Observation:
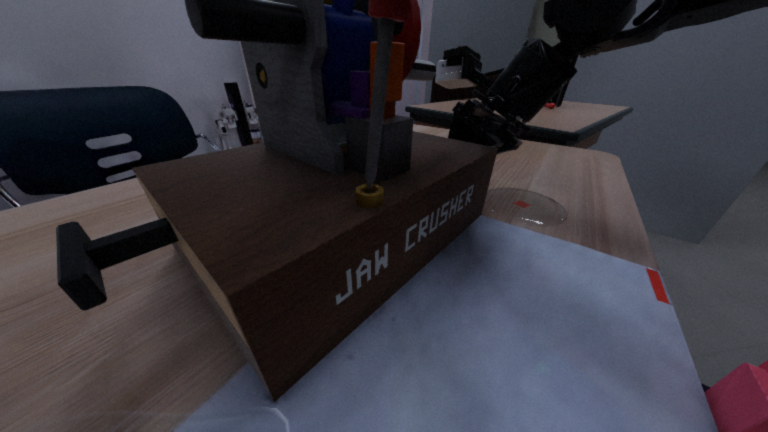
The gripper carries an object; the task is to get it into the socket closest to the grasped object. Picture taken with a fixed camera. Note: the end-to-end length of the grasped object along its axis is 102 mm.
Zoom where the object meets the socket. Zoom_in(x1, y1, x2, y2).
zoom_in(320, 120, 420, 220)
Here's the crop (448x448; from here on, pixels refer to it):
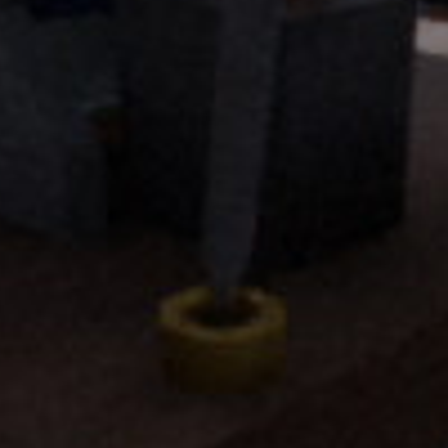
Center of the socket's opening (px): [221, 310]
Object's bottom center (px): [220, 302]
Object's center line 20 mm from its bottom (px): [236, 147]
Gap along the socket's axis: 2.6 mm
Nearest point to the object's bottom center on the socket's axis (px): [221, 291]
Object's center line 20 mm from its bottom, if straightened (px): [217, 142]
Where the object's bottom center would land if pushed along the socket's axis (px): [220, 321]
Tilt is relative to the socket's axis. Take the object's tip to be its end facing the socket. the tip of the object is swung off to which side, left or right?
left
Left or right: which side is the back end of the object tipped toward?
Right
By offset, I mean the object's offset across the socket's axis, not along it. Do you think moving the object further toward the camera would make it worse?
Yes
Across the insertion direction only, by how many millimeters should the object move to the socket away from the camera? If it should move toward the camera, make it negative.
+3.2 mm
